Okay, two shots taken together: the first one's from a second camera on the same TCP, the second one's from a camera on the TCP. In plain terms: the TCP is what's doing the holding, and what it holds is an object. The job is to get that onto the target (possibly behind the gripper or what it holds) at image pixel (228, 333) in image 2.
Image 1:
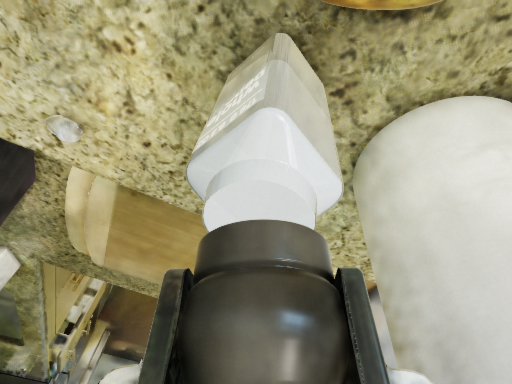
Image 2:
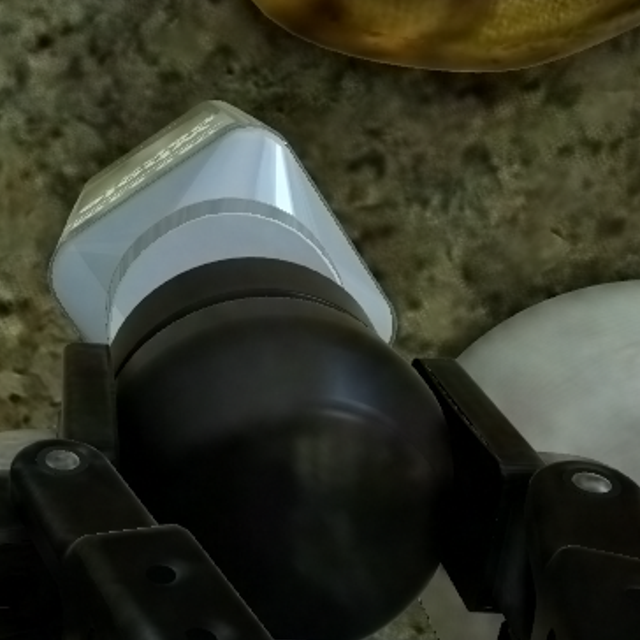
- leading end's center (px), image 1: (263, 251)
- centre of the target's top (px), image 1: (257, 225)
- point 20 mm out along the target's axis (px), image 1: (252, 272)
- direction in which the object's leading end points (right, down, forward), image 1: [0.00, -0.81, 0.59]
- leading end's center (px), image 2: (241, 383)
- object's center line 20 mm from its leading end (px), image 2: (260, 451)
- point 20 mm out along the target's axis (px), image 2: (238, 366)
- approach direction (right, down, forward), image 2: [0.09, -0.24, 0.97]
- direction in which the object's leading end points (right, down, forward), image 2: [0.02, -0.45, 0.89]
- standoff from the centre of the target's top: 0.0066 m
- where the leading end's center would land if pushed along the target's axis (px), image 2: (237, 372)
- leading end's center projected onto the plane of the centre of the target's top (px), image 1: (264, 237)
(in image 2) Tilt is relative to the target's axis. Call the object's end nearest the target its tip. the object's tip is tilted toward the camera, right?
yes
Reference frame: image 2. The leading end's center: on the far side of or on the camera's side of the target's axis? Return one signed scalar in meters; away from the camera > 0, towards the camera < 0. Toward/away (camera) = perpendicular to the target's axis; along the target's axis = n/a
0.0073
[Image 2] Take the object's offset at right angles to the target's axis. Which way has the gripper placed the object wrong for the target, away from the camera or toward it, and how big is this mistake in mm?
Away from the camera, 7.3 mm.
